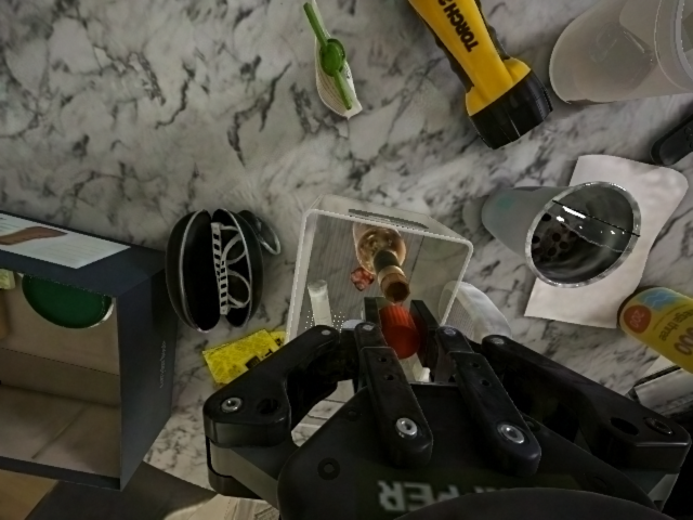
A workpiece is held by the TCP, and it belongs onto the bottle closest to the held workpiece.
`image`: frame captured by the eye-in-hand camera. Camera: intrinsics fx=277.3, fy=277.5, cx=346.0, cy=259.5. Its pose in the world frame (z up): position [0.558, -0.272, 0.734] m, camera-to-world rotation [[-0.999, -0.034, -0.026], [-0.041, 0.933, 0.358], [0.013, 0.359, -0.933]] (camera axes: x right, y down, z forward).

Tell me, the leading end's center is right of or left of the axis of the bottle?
Left
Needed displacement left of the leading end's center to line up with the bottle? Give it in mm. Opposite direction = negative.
-8.9
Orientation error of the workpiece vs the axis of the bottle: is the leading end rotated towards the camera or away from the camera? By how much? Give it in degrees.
1 degree towards
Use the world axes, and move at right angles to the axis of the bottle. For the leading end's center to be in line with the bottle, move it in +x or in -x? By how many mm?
9.1 mm -x
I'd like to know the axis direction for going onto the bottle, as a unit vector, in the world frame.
[0.00, 0.00, -1.00]
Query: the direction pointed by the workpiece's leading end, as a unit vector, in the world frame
[-0.01, -0.02, -1.00]
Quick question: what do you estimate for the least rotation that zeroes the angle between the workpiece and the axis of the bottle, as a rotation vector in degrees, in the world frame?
[1, -1, 0]
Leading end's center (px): x=392, y=321
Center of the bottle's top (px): x=396, y=291
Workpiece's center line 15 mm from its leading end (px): x=396, y=338
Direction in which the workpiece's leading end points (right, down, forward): [0.00, -0.37, 0.93]
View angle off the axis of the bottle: 30 degrees
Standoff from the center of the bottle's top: 36.1 mm
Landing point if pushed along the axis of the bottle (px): x=383, y=292
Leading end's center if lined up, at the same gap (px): x=408, y=320
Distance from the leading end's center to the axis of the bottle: 9.2 mm
